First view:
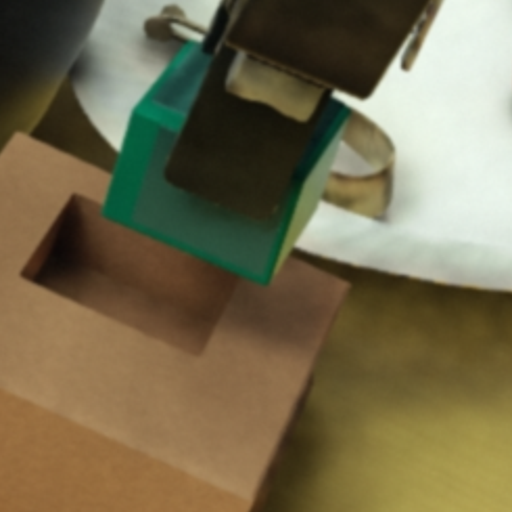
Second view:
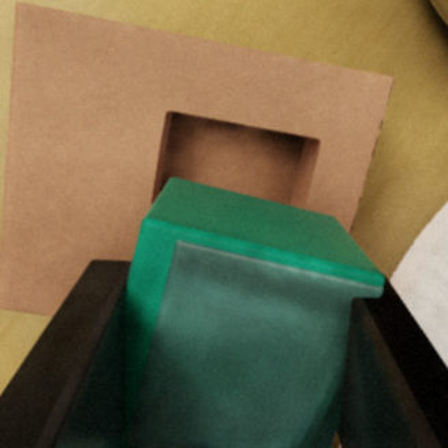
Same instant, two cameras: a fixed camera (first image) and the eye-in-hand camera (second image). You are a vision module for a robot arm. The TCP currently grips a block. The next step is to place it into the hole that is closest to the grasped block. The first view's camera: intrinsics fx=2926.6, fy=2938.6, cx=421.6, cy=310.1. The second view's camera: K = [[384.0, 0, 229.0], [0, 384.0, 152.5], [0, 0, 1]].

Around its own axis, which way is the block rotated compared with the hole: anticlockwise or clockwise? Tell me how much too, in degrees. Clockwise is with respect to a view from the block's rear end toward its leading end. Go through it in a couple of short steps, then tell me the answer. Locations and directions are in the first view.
Across its leading end, its midline runs from [128, 179] to [292, 249]
Matched to the hole, that would run from [126, 181] to [293, 246]
So it's rolled about 3° clockwise
So: clockwise, 3°
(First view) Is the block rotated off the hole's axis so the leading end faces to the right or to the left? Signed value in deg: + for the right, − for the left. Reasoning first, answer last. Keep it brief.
Leading end at [210, 214]
10 mm back along its center line: [224, 171]
If it were straight, that would be at [227, 172]
The difference has a component of 3.5 px to the left
At about 5.21 px/mm, that's 3.5 / 5.21 = 0.7 mm
Its rear end leans asin(0.7 / 10) = 4° that way, so its leading end points to the right
So: 4
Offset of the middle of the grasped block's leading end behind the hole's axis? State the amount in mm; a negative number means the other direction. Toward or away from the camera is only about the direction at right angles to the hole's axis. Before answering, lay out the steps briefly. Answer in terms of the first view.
The first view: leading end at [210, 214], hole at [135, 272]
The second view: leading end at [232, 277], hole at [229, 201]
Let g be the gap along the axis, d the offset away from the first view's camera, and s the offset to the right in the first view
s ≈ 9.2 mm
In the first view it looks 16.0 mm out along the axis: 0.85 g + 0.53 d - 0.01 s = 16.0
In the second view it looks -0.3 mm across the axis (right is positive): 0.99 d - 0.17 s = -0.3
Solving: g = 18.1 mm, d = 1.3 mm
So: 1.3
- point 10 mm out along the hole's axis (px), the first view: [151, 232]
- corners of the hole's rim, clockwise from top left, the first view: [74, 191], [245, 269], [198, 358], [17, 276]
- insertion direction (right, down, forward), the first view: [-0.37, 0.78, 0.51]
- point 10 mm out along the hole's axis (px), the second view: [230, 217]
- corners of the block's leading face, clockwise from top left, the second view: [170, 175], [336, 216], [288, 370], [132, 335]
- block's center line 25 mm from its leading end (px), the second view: [234, 365]
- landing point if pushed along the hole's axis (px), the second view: [230, 237]
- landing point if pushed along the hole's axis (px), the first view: [179, 287]
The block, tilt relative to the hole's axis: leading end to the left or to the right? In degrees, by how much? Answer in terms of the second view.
right, 1°
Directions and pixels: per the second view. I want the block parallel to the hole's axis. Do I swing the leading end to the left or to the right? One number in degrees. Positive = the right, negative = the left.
-1
